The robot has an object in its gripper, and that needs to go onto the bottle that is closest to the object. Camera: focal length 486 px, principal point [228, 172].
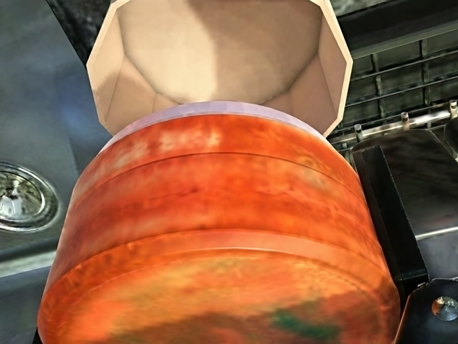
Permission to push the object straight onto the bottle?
Not yet. Tilt the object's back end 2.9 deg toward the camera, pivoting on its leading end. Shift the object 23 mm toward the camera. Then slide it straight on.
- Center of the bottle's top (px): [219, 92]
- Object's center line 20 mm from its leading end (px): [220, 271]
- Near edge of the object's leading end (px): [219, 98]
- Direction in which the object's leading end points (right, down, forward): [-0.04, -0.71, 0.70]
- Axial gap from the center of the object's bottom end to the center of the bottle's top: 16 mm
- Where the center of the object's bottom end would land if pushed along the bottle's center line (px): [218, 162]
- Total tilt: 3.3 deg
